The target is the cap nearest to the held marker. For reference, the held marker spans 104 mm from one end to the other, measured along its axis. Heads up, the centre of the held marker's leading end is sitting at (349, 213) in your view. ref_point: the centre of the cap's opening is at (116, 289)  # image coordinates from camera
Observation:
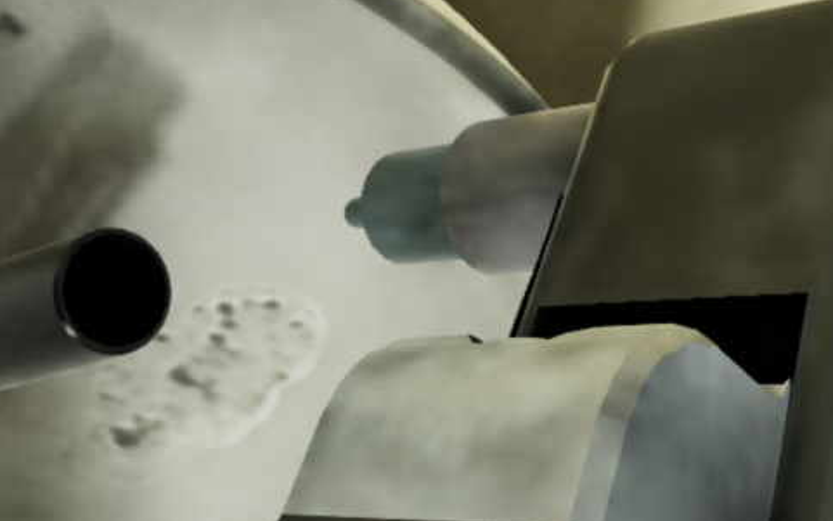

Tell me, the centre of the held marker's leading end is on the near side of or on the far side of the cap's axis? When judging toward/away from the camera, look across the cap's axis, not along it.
far side
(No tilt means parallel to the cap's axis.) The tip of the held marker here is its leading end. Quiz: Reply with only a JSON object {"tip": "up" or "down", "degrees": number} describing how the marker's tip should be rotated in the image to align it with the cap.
{"tip": "down", "degrees": 8}
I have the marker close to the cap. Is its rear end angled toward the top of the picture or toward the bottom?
Bottom
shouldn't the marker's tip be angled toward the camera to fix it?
yes
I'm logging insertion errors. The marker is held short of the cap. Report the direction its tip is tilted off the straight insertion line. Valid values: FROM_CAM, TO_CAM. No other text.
FROM_CAM
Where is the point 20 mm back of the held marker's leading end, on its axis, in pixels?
(526, 192)
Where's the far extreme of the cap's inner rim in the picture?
(164, 274)
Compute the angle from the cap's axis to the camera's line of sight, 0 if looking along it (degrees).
35 degrees
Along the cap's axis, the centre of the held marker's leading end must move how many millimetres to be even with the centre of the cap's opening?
28 mm
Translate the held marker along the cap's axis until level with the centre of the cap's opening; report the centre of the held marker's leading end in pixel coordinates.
(143, 279)
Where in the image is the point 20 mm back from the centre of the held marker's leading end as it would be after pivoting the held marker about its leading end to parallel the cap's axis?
(529, 156)
